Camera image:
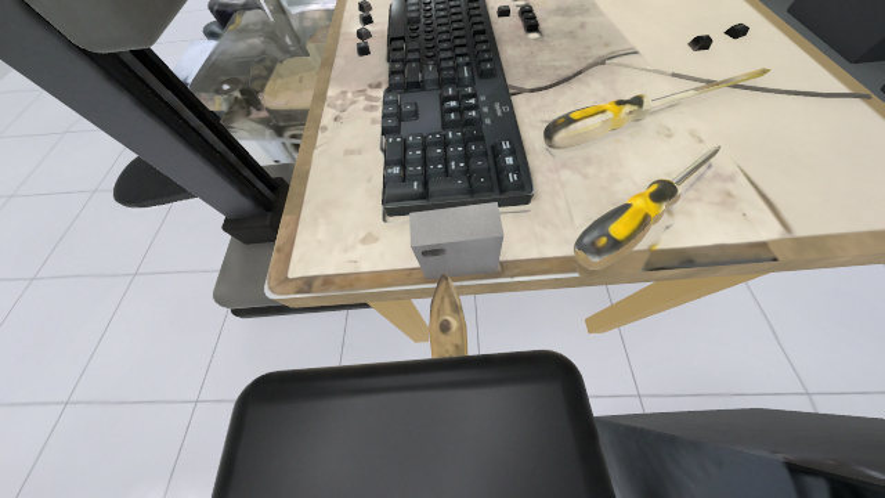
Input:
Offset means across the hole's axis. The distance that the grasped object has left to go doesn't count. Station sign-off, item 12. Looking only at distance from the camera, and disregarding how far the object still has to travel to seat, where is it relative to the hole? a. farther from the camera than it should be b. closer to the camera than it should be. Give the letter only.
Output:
a
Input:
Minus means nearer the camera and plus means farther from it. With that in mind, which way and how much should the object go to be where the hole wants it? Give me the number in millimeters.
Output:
-8.9 mm
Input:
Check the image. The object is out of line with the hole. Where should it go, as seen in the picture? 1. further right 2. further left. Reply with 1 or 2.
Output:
2
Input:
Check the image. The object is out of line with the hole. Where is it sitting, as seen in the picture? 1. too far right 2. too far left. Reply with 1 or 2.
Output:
1
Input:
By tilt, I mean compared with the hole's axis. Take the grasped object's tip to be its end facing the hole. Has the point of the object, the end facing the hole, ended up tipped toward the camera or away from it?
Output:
Toward the camera
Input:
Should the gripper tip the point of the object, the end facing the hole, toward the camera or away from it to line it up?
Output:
Away from it
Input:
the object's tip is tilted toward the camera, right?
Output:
yes
